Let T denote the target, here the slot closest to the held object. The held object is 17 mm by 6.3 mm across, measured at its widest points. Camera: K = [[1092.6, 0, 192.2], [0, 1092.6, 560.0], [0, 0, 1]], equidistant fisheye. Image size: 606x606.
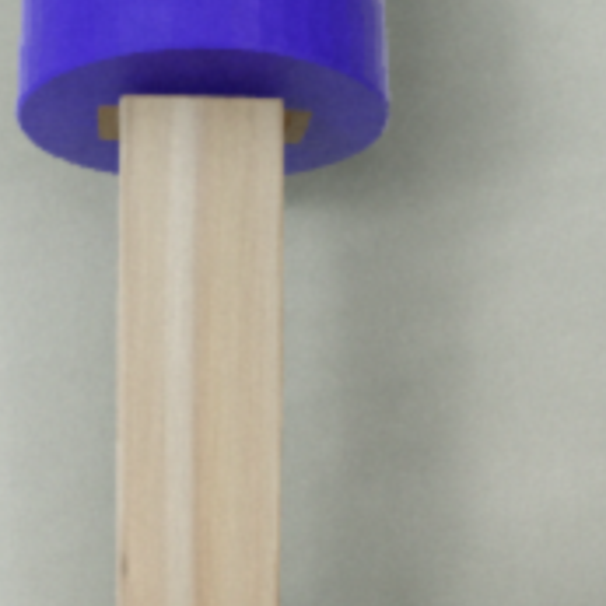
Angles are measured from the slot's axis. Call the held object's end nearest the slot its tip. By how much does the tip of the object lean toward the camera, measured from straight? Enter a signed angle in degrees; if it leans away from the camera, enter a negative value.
6°
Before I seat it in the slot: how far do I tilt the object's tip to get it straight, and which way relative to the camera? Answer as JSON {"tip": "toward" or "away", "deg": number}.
{"tip": "away", "deg": 6}
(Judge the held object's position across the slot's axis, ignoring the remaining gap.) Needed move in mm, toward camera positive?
-8.0 mm
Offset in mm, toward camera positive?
8.0 mm
